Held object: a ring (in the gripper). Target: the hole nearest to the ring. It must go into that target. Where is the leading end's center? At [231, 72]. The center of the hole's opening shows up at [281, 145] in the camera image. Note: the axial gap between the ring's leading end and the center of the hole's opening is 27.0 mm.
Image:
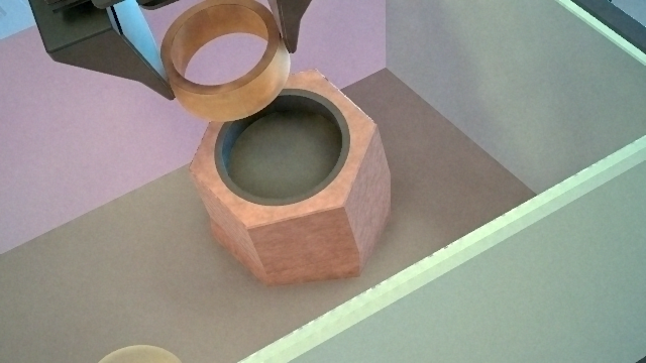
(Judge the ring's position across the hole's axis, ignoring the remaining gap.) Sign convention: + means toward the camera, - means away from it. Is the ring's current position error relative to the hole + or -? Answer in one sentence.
The error is -.
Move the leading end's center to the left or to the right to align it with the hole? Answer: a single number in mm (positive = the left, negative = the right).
-7.1
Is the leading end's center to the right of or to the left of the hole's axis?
Left
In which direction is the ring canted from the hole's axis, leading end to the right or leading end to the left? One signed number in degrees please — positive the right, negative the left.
1
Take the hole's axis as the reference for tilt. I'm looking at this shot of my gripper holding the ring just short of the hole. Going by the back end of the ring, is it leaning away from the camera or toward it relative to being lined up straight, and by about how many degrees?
Away from the camera, 2°
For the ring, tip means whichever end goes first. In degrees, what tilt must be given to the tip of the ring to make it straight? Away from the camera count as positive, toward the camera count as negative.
+2°
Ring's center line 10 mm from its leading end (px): [223, 54]
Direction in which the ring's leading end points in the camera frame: [0.21, 0.53, 0.82]
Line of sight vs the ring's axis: 39 deg
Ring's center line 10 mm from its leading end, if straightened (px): [224, 55]
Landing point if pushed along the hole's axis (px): [248, 115]
